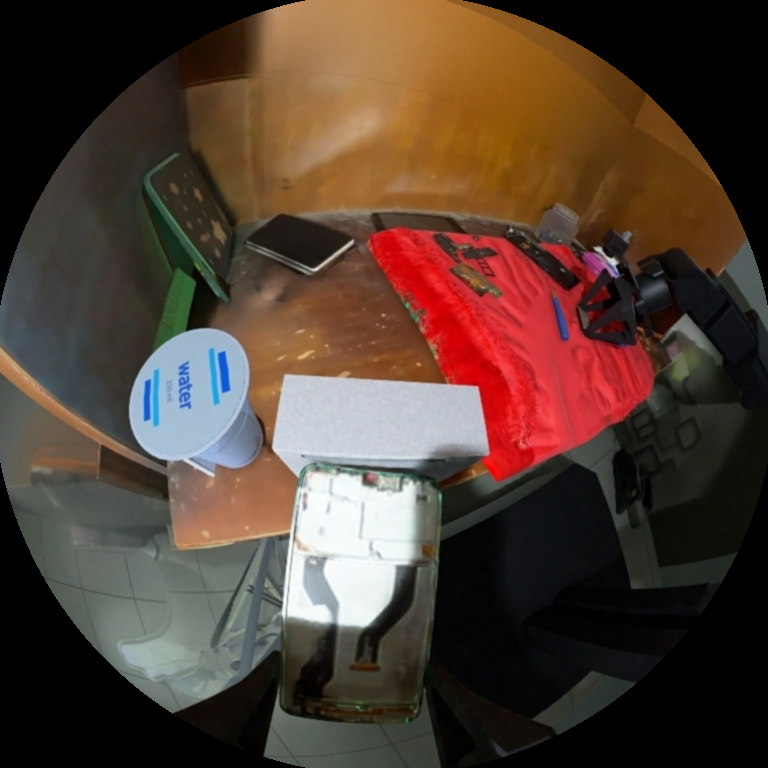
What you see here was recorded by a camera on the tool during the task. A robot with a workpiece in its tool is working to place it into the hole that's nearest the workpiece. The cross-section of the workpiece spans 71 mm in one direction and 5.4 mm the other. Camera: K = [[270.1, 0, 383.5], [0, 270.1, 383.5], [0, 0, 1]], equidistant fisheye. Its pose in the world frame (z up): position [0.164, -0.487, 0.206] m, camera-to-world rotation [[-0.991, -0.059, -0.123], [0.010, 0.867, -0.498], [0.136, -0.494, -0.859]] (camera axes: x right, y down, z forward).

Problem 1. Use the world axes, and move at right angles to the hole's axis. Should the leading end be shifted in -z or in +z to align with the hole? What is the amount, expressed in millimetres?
7.1 mm +z

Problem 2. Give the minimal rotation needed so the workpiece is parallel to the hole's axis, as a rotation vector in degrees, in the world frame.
[0, 0, 5]

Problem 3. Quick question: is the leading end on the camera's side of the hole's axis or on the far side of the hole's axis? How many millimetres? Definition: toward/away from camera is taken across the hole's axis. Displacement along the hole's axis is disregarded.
7.0 mm to the far side

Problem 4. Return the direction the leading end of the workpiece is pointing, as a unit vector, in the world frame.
[-0.09, -1.00, 0.01]

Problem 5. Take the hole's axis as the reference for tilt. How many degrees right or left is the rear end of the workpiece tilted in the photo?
5° left.

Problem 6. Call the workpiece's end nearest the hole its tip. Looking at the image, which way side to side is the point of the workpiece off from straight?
Right
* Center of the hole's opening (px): [377, 460]
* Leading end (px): [372, 471]
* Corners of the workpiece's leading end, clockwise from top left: [308, 461], [435, 475], [432, 477], [310, 463]
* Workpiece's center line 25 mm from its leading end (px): [367, 520]
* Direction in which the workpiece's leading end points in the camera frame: [0.08, -0.86, 0.50]
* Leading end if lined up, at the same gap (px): [377, 468]
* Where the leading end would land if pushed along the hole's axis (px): [372, 463]
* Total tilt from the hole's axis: 5°
